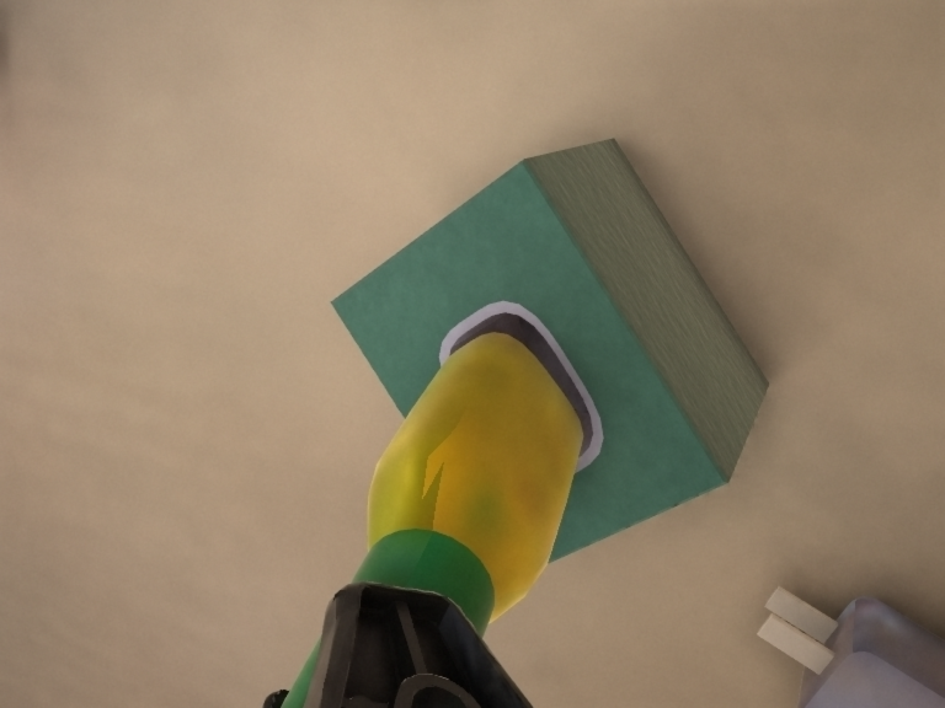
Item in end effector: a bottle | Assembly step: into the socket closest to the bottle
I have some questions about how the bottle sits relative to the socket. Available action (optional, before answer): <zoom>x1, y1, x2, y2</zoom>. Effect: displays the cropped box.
<zoom>230, 190, 680, 640</zoom>
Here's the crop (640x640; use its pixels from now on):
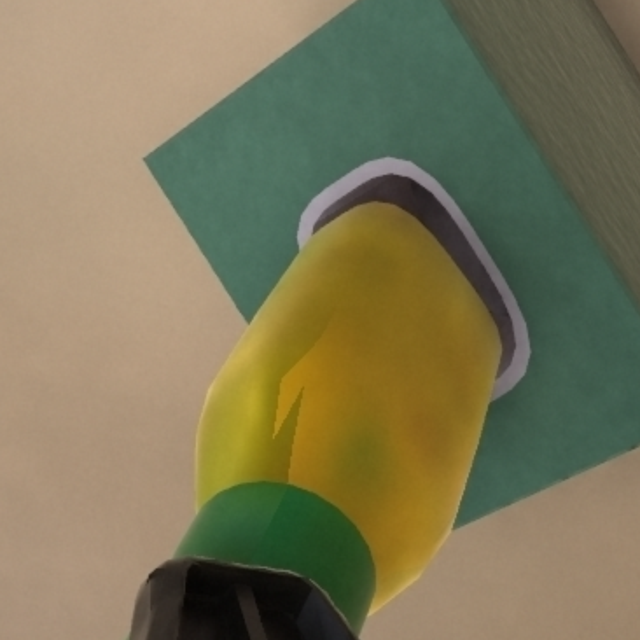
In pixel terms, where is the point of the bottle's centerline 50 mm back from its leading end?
(300, 527)
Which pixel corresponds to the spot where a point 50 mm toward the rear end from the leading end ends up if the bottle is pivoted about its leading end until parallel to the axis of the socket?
(211, 465)
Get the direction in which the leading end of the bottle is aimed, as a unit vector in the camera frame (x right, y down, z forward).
[0.24, -0.39, 0.89]
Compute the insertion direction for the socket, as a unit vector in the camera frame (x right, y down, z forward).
[0.41, -0.27, 0.87]
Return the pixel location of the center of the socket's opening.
(410, 293)
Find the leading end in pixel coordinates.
(402, 301)
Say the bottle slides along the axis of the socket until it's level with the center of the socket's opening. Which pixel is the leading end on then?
(414, 291)
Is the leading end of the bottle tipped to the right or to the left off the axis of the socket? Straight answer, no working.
Left
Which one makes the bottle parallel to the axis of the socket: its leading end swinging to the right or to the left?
Right
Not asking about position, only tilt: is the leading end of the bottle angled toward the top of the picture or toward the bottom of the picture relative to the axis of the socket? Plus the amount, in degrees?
Up, 6°
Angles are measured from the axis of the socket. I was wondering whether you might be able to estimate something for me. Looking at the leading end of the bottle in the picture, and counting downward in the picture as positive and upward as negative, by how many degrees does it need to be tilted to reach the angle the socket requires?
+6°
